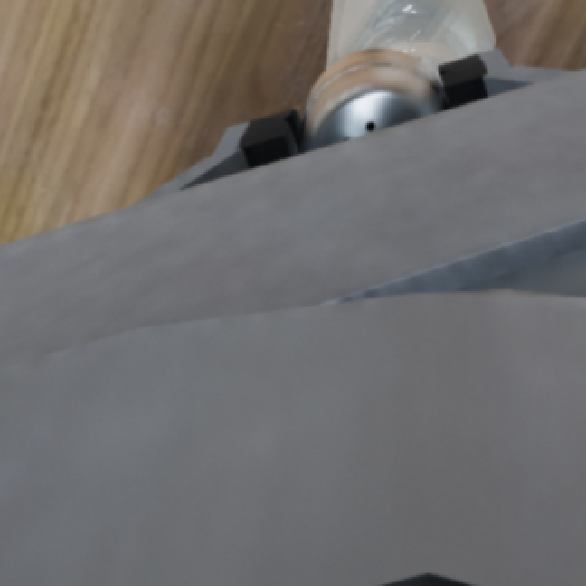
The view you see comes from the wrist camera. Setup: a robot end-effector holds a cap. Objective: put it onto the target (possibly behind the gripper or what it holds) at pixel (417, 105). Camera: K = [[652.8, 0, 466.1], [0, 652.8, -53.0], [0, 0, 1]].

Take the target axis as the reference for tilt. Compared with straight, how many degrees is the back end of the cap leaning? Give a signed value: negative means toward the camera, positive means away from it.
-7°
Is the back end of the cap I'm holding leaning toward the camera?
Yes.
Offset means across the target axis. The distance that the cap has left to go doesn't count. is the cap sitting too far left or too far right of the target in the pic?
too far left
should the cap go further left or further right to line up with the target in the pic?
further right
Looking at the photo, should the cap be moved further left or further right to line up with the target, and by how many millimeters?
Further right, 9.3 mm
